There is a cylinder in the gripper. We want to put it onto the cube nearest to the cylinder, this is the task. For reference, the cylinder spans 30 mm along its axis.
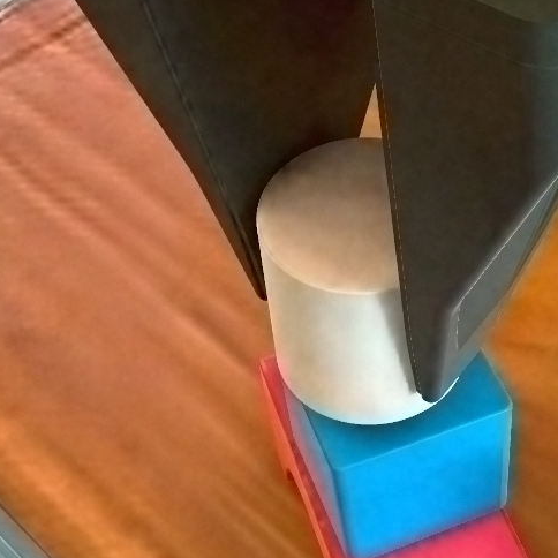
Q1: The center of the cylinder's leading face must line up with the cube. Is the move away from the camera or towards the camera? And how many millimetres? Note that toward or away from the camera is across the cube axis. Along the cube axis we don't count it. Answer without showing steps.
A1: 2.1 mm away
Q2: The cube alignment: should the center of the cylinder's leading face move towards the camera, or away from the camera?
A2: away
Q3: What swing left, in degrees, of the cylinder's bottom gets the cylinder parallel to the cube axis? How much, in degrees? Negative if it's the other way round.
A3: -1
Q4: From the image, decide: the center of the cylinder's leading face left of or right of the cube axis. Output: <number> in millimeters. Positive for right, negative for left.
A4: -2.4
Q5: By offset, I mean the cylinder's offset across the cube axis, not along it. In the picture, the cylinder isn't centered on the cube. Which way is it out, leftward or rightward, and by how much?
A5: Leftward, 2.4 mm
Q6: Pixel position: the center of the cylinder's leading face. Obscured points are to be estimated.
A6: (371, 346)
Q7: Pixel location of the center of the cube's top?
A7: (389, 367)
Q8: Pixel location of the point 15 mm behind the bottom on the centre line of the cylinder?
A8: (367, 282)
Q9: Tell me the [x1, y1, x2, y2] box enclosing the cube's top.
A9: [269, 273, 516, 474]
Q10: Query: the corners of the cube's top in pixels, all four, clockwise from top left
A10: (269, 331), (439, 273), (516, 406), (332, 474)
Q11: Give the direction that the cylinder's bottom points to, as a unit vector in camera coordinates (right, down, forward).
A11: [0.06, 0.66, 0.75]
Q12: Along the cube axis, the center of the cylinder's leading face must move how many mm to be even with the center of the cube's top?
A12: 8.5 mm
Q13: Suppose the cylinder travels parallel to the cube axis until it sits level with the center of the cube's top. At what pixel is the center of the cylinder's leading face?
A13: (374, 379)
